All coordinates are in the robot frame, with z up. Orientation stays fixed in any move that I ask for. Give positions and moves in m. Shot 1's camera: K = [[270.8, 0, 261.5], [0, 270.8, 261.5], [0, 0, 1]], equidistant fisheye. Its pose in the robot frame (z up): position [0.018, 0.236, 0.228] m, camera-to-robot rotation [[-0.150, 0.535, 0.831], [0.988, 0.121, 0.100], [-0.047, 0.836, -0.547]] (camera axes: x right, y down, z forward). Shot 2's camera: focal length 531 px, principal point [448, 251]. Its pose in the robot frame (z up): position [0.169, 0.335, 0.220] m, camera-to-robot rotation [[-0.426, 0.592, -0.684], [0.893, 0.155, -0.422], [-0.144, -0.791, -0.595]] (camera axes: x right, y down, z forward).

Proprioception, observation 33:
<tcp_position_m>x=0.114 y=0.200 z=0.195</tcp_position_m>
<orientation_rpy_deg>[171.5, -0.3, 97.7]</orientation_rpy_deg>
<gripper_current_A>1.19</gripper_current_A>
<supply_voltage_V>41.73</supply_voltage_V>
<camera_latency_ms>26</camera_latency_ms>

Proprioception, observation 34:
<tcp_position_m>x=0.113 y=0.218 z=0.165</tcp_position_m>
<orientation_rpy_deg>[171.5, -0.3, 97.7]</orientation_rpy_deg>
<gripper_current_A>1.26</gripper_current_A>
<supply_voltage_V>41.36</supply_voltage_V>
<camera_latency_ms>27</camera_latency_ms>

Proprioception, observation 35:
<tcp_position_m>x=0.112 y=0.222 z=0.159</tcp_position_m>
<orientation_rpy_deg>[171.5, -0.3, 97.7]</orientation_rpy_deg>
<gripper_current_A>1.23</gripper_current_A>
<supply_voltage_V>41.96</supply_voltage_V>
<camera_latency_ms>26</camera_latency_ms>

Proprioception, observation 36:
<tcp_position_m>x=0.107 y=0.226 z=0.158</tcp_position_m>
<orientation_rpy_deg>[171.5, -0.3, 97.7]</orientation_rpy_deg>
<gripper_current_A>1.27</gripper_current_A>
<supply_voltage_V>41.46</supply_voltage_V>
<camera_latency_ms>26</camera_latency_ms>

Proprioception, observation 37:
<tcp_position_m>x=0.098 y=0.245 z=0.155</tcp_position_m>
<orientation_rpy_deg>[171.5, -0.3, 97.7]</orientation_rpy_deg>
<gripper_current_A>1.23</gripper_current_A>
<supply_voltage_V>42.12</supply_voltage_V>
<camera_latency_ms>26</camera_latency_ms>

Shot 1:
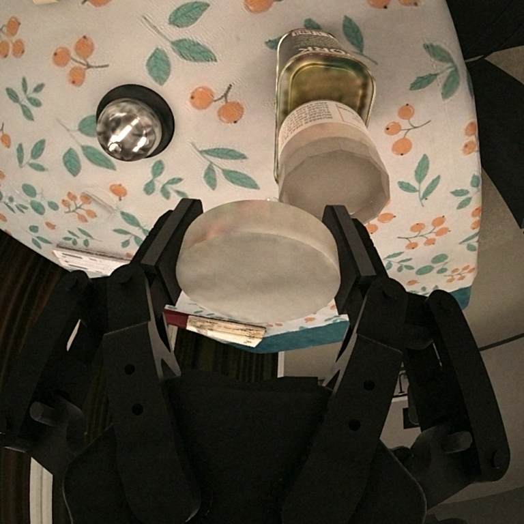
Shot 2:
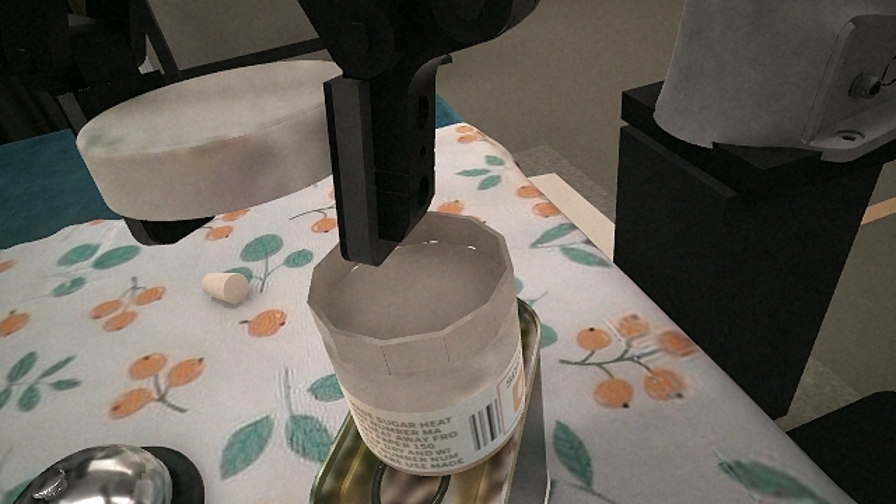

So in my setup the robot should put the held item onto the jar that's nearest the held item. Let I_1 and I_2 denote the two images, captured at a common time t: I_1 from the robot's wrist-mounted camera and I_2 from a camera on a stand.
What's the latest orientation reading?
[171.5, -0.3, 97.7]

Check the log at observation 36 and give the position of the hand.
x=0.107 y=0.226 z=0.158

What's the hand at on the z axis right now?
0.155

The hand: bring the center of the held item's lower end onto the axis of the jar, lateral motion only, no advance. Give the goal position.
x=0.090 y=0.275 z=0.155
